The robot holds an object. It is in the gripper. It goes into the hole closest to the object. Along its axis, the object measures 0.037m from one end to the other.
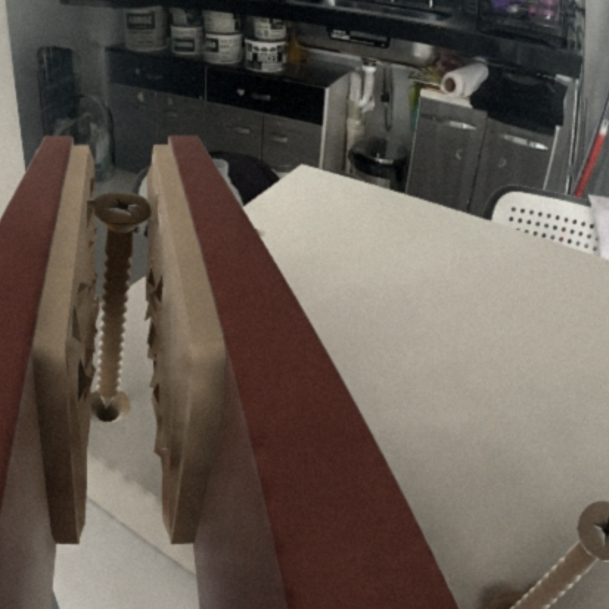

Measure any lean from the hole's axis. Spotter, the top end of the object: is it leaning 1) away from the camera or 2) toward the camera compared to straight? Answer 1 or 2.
2
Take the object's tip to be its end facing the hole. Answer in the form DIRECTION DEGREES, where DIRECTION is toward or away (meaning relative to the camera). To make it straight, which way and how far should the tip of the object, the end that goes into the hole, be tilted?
toward 2
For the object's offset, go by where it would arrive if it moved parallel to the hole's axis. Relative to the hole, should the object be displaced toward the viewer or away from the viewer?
Away from the viewer
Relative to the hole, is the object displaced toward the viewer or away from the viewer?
Toward the viewer
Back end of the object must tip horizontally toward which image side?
Left
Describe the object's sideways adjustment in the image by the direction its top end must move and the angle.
Left, 6°
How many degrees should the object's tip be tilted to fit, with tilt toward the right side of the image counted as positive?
6°
